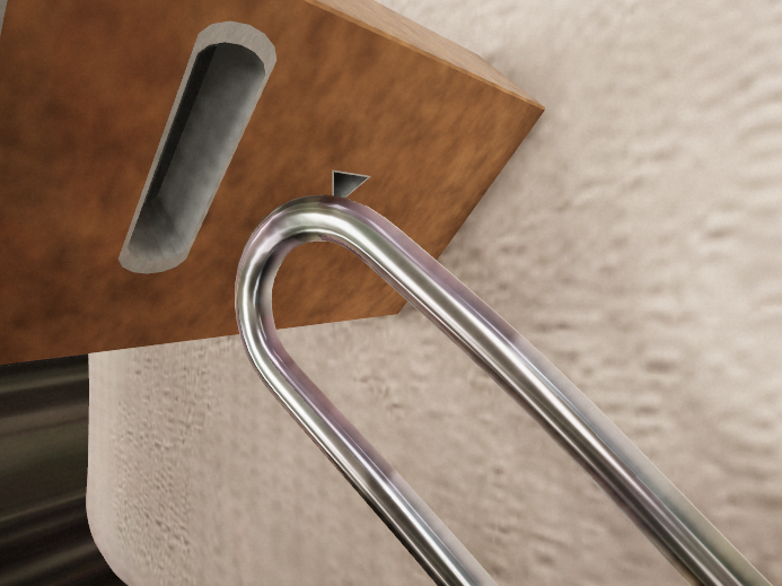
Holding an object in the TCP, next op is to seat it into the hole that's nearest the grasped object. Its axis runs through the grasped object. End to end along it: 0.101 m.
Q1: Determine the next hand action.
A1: Tilt the object's back end 9° left and 12° towards the camera, pivoting on its leading end. Move the object 0.0040 m towards the camera. Then slide it straight in.

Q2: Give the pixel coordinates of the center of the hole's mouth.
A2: (193, 164)

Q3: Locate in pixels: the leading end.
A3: (251, 237)

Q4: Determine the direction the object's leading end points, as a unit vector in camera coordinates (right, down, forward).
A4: [-0.69, -0.67, 0.26]

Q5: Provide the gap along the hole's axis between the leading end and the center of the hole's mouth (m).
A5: 0.0129 m

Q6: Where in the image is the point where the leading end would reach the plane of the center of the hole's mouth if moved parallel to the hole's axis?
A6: (213, 179)

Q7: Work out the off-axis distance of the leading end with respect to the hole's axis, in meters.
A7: 0.0042 m

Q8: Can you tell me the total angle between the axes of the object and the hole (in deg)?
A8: 15°
